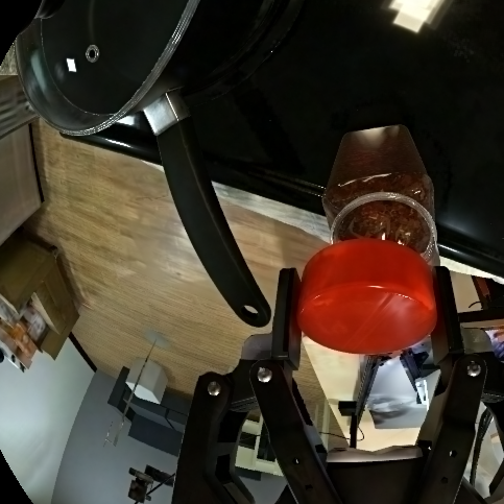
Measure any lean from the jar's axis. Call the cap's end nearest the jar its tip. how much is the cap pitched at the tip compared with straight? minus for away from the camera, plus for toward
+8°

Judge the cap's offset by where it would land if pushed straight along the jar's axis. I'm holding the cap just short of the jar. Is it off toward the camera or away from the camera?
It's off away from the camera.

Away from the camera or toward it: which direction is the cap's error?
Away from the camera.

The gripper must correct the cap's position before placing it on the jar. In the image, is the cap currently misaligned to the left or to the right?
To the left

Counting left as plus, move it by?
-8 mm

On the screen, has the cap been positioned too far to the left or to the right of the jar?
It has been positioned too far to the left.
